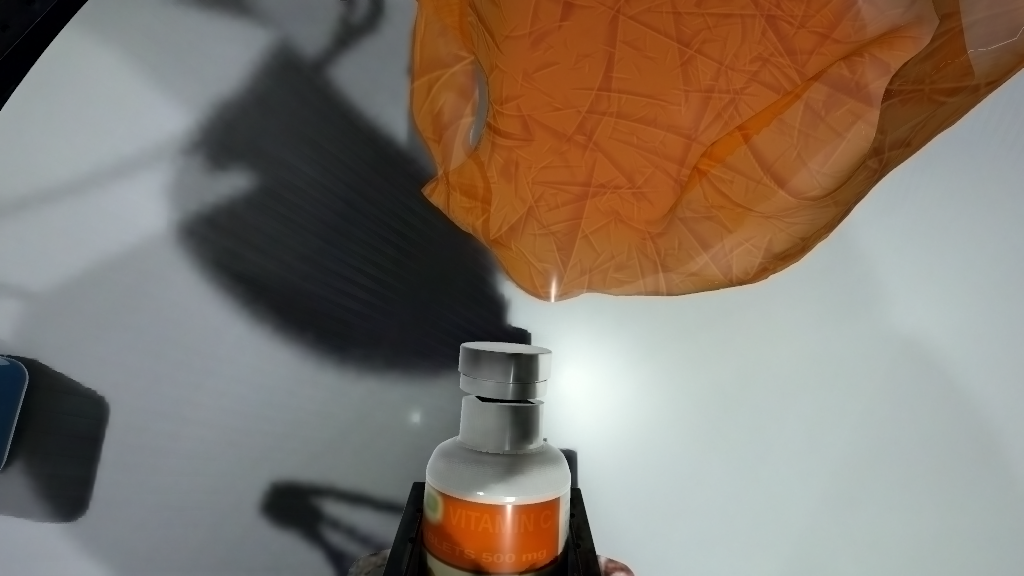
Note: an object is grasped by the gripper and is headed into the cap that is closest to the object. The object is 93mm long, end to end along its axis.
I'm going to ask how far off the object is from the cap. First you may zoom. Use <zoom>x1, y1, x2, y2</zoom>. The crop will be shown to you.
<zoom>370, 286, 660, 576</zoom>
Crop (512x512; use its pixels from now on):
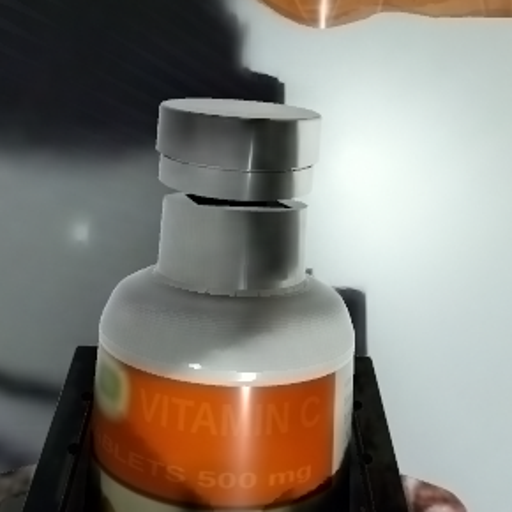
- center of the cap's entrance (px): [235, 180]
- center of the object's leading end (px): [235, 200]
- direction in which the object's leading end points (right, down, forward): [0.06, -0.98, 0.20]
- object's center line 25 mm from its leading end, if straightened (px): [227, 313]
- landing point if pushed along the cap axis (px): [236, 188]

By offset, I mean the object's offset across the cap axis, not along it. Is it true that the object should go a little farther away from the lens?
Yes

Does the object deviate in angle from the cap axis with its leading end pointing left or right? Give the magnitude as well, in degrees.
0.7° left

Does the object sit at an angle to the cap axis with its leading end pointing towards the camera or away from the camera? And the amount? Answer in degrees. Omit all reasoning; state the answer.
8.1° away

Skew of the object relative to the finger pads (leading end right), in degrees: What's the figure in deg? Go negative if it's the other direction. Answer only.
0.6
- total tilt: 8.1°
